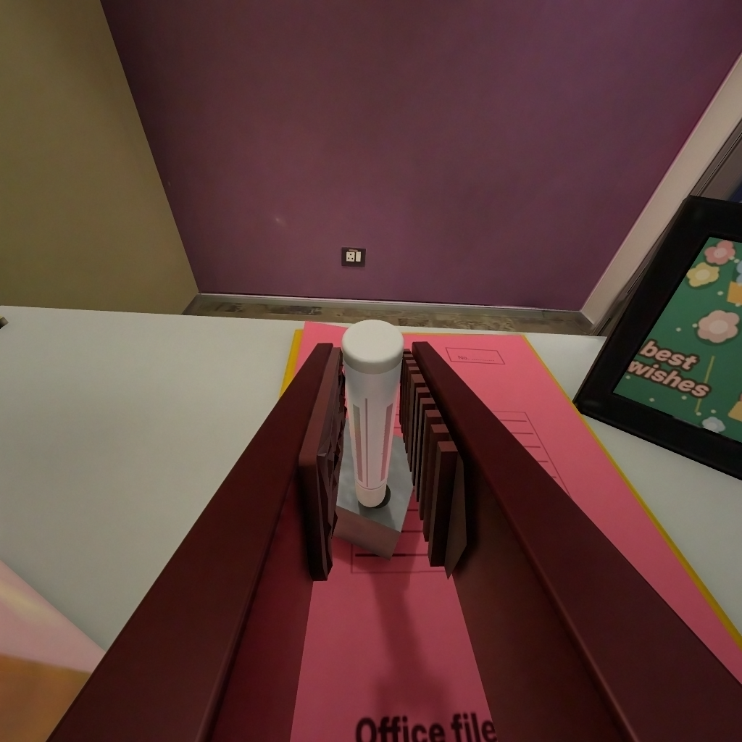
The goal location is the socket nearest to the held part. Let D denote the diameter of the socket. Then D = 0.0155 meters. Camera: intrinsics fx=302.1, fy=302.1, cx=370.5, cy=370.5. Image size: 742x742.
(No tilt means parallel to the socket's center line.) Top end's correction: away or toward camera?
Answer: away

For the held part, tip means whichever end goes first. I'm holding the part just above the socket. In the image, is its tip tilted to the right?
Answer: Yes

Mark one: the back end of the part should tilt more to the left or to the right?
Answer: right

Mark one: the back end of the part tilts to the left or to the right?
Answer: left

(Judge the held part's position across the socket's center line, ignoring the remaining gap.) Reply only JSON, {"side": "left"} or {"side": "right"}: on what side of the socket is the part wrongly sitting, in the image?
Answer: {"side": "left"}

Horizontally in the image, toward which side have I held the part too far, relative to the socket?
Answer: The left.

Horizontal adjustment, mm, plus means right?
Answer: 2.6 mm

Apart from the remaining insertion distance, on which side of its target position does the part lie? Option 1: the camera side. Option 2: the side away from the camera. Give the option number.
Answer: 1

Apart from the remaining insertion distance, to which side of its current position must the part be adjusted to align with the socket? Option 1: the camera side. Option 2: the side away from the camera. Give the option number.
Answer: 2
